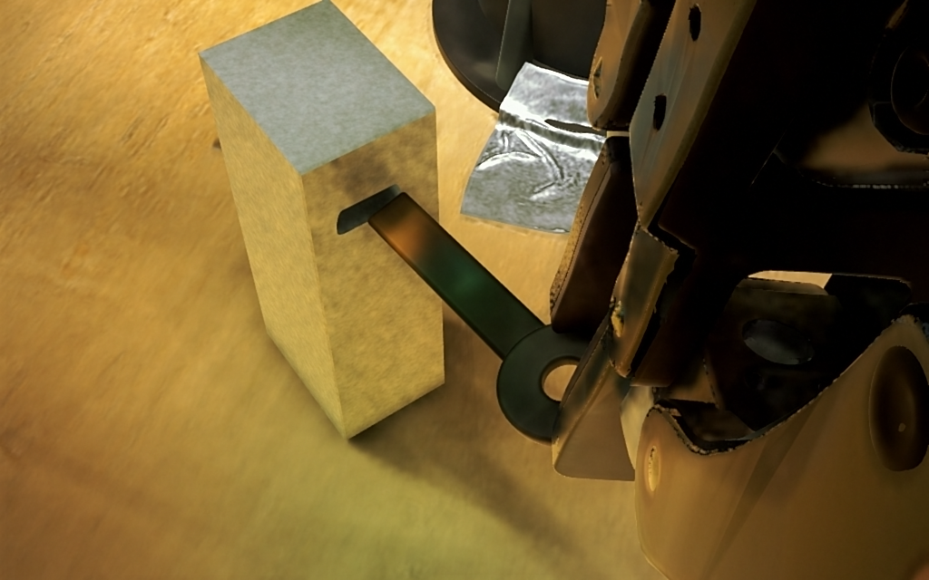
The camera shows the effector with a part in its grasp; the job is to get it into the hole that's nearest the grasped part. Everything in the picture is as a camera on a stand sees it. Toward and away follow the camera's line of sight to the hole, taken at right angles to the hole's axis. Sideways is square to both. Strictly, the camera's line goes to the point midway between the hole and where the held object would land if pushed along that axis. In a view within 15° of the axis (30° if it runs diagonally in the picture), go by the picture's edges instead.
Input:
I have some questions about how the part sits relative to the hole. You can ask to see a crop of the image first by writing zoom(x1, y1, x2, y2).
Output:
zoom(280, 130, 490, 340)
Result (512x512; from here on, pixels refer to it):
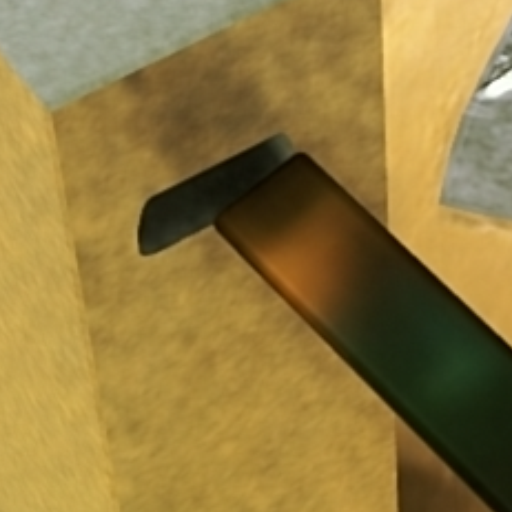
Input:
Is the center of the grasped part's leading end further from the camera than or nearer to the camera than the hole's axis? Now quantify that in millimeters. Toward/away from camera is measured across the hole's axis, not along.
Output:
nearer, 0.8 mm
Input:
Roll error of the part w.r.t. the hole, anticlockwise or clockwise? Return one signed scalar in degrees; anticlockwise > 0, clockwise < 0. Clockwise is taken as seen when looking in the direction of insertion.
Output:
15
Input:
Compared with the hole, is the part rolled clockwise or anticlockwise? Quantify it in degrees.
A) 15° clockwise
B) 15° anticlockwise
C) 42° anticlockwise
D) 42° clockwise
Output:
B
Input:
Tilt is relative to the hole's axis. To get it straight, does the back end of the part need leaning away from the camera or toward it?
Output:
Away from the camera
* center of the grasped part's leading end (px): (254, 184)
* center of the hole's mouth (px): (216, 193)
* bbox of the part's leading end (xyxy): [208, 146, 301, 225]
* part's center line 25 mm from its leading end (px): (484, 404)
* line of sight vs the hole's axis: 54°
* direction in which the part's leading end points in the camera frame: [-0.60, -0.58, 0.55]
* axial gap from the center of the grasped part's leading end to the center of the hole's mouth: 2.0 mm
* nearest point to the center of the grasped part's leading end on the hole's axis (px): (232, 212)
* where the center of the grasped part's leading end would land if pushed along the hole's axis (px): (238, 165)
